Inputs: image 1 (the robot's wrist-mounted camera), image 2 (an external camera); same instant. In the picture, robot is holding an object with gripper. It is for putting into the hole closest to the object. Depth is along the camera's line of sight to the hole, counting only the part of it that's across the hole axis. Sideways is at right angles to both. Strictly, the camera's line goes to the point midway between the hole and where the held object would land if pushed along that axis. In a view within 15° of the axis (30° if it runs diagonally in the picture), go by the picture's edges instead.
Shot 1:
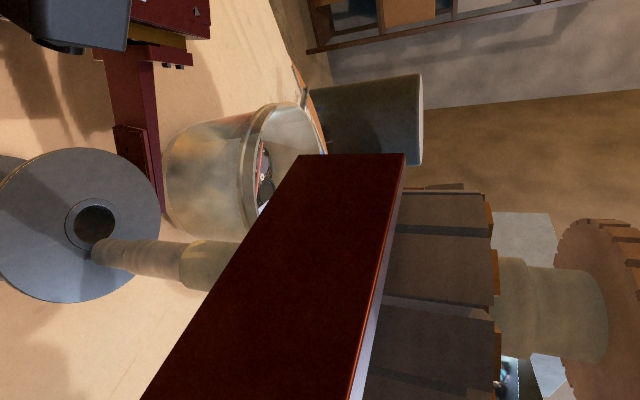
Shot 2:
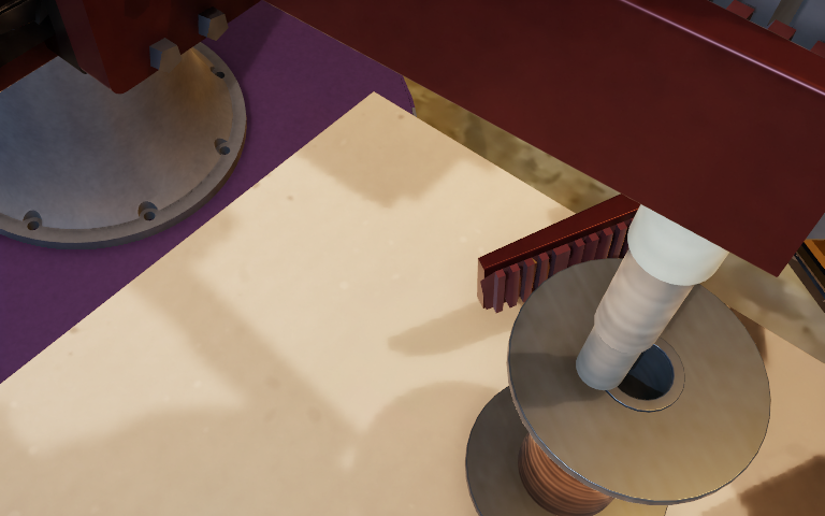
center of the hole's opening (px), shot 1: (95, 224)
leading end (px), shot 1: (104, 251)
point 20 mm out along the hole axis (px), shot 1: (133, 226)
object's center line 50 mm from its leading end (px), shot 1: (211, 265)
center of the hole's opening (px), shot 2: (640, 368)
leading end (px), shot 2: (598, 369)
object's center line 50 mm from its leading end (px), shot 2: (685, 227)
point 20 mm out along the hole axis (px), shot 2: (674, 322)
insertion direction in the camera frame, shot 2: [-0.09, 0.54, 0.84]
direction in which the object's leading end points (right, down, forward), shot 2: [-0.08, 0.55, 0.83]
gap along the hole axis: 3 mm
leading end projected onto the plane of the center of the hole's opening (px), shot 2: (595, 375)
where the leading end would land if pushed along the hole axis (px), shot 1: (99, 251)

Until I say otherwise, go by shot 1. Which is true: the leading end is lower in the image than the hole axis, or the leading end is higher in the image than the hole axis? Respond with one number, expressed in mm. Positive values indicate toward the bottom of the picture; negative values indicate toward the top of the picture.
10

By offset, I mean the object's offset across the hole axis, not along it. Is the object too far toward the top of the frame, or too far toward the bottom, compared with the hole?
Too far toward the bottom

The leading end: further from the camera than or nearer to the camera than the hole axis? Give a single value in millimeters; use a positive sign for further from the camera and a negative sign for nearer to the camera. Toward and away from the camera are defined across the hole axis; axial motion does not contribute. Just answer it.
3

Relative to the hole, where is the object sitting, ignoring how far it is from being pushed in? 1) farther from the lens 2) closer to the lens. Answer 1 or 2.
1

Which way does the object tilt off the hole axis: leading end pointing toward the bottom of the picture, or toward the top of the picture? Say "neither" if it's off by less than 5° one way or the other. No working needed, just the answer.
neither

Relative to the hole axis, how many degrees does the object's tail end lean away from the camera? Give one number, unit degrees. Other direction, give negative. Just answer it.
-0.5

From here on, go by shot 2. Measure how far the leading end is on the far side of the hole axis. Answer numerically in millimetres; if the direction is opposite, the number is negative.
-8

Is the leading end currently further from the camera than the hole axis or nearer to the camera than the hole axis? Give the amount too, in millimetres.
nearer, 8 mm
